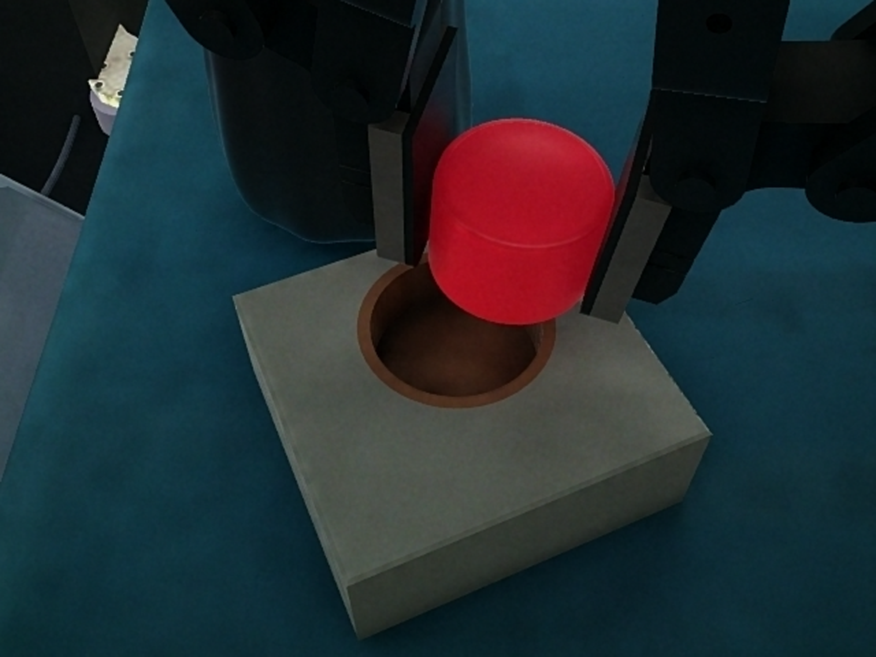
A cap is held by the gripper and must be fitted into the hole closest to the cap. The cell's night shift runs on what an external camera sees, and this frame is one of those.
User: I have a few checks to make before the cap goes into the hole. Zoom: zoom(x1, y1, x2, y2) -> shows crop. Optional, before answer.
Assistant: zoom(270, 40, 780, 550)
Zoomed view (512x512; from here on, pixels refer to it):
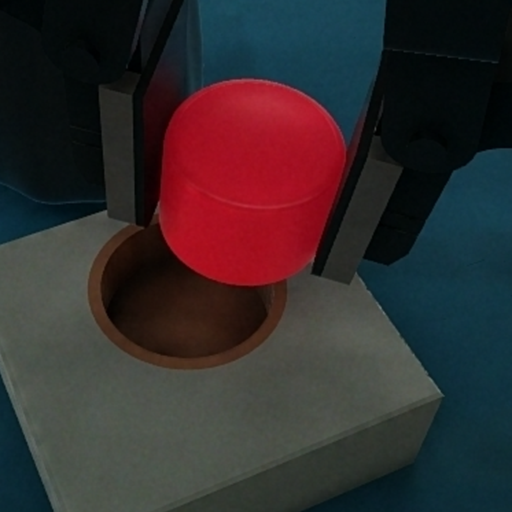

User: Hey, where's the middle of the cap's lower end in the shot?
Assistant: (241, 216)

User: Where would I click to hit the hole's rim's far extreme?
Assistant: (191, 219)

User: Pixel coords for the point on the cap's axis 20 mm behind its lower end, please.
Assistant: (256, 141)

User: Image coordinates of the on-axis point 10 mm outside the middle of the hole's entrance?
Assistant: (187, 251)

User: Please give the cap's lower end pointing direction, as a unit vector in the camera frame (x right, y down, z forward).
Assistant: [-0.05, 0.54, 0.84]

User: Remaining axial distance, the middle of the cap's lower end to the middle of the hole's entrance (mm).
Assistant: 13.0 mm

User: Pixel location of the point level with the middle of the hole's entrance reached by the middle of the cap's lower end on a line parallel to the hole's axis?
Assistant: (238, 260)

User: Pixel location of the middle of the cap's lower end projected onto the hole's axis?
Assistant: (187, 240)

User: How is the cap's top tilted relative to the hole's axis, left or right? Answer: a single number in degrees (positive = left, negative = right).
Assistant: -4

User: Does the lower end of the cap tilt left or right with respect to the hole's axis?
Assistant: left

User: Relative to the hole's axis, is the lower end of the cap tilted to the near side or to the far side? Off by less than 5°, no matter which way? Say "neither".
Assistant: neither

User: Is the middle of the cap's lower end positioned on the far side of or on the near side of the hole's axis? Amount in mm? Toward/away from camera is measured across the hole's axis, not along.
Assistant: far side, 6.4 mm

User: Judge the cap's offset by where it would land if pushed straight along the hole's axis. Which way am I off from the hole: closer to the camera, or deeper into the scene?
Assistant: Deeper into the scene.
